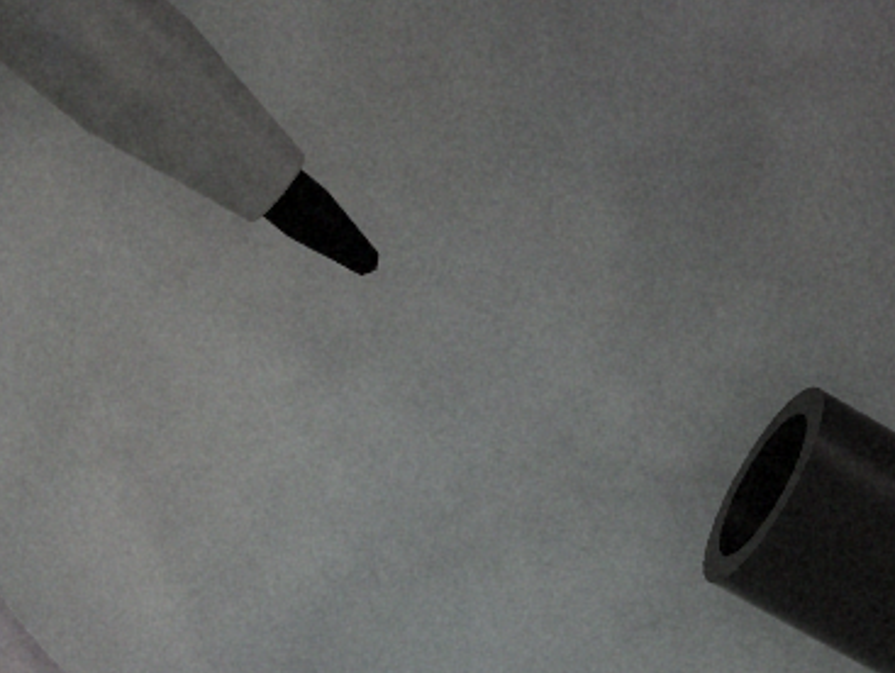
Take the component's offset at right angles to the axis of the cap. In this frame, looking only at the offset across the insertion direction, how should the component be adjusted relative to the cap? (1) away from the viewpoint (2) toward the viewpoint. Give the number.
1
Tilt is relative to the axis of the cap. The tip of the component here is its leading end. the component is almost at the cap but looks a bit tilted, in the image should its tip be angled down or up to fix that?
its tip should be angled up.
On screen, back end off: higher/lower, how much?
Higher, 10°
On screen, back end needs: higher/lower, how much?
Lower, 10°
